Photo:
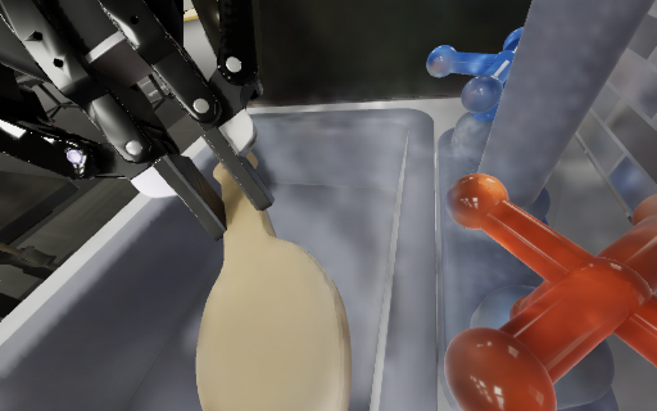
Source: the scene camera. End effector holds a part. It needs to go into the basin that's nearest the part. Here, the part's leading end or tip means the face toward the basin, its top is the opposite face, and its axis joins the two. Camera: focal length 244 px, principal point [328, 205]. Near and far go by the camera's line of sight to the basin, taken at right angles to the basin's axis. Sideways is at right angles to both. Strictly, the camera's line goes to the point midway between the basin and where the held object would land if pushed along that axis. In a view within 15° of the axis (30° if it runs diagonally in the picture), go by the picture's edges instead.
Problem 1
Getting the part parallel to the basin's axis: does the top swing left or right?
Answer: right
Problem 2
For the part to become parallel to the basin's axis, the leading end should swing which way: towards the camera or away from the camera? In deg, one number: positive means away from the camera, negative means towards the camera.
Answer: 11
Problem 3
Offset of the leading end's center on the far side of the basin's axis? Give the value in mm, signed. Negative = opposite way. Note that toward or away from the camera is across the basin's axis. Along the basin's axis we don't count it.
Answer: -24.2
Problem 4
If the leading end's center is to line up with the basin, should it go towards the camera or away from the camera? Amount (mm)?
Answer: away, 24.2 mm
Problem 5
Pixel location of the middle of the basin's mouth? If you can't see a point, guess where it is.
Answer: [259, 220]
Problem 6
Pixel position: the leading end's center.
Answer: [249, 234]
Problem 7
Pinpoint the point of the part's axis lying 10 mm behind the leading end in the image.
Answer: [235, 220]
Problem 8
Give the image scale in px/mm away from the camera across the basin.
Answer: 1.2
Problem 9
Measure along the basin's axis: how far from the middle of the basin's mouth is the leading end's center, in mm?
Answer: 17.7 mm
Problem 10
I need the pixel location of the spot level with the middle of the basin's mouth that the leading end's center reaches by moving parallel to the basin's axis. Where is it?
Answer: [264, 255]
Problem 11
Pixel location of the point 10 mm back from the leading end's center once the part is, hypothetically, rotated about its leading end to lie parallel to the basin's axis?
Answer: [240, 220]
